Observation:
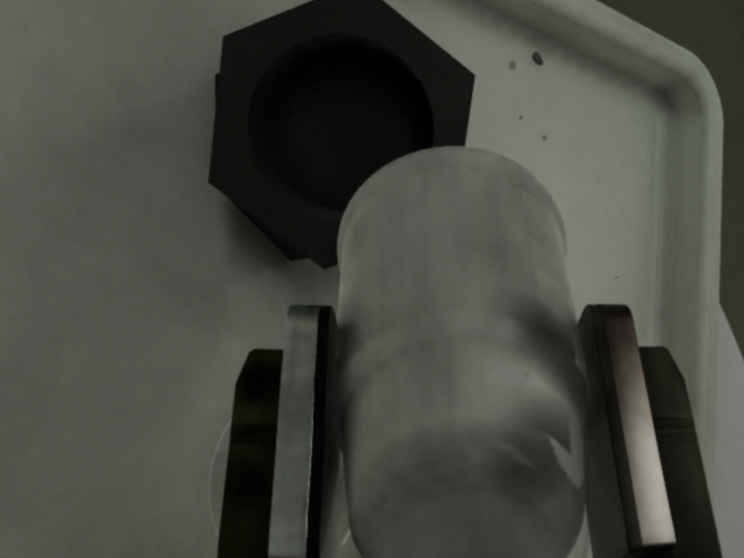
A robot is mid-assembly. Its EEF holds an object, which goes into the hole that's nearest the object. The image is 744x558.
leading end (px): (452,247)
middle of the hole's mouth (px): (341,128)
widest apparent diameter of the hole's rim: 189 px
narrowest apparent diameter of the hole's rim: 183 px
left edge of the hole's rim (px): (247,128)
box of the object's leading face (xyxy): [338, 143, 564, 336]
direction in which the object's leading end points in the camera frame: [-0.06, -0.54, 0.84]
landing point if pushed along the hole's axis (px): (451,225)
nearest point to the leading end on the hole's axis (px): (311,124)
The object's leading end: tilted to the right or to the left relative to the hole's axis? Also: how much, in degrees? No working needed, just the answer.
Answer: left, 1°
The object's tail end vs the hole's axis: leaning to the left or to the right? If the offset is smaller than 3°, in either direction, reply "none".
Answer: none
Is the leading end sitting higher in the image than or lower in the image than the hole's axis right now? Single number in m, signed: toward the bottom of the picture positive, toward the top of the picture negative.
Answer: +0.0240
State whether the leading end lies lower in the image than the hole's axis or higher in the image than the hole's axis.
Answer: lower
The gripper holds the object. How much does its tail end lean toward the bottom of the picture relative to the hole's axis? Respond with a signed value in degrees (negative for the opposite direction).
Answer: +25
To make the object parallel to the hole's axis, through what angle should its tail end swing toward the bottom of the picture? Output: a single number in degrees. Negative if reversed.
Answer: -25
